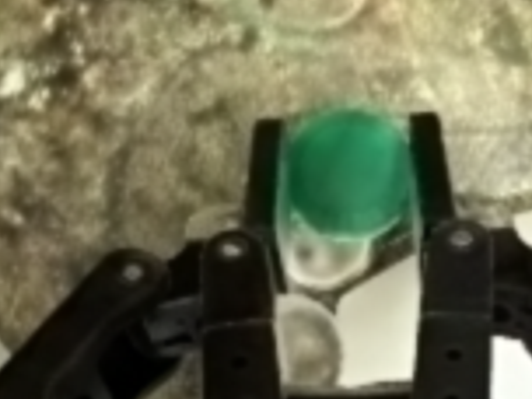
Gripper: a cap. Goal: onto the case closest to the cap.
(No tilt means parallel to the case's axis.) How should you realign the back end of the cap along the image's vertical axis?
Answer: Tilt it down

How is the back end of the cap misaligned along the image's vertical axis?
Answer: Tilted up

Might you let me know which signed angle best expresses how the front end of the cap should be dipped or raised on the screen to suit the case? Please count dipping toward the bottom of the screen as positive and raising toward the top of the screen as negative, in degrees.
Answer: -8°

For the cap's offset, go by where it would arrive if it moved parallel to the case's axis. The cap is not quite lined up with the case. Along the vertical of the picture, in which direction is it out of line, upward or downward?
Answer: Upward

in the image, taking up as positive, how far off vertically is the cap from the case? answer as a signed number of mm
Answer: +15.2 mm

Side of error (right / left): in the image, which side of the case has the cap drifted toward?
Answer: Right

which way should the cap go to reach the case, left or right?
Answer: left
